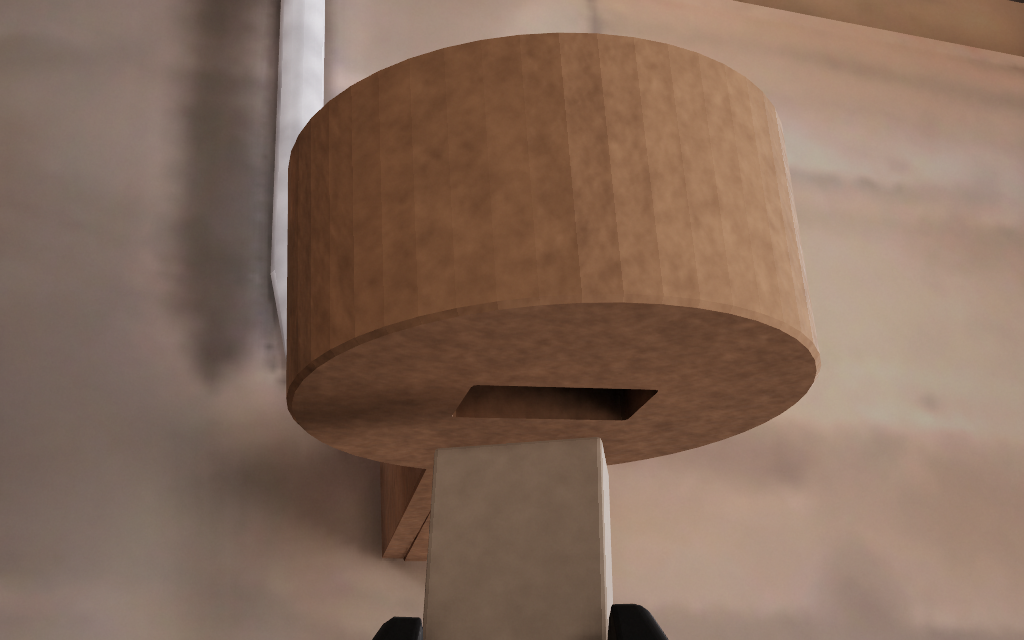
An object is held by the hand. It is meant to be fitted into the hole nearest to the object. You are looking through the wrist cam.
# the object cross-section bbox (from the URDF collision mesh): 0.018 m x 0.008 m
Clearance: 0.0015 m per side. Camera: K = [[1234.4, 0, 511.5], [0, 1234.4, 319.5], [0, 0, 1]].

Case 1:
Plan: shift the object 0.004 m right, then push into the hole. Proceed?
No. Swing the object's tail end 4° right and 17° to the far side, pivoting on its leading end. Twist it 23° clockwise, as seen from its tail end. Then make that move, and slide it straight in.
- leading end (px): x=522, y=460
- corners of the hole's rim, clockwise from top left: x=472, y=384, x=660, y=389, x=626, y=420, x=450, y=417
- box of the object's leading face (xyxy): [433, 434, 608, 485]
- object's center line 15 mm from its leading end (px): x=520, y=587
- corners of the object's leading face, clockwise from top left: x=433, y=446, x=601, y=434, x=608, y=474, x=448, y=485
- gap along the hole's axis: 0.006 m
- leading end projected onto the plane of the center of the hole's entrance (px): x=518, y=404
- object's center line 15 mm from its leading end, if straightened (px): x=531, y=600
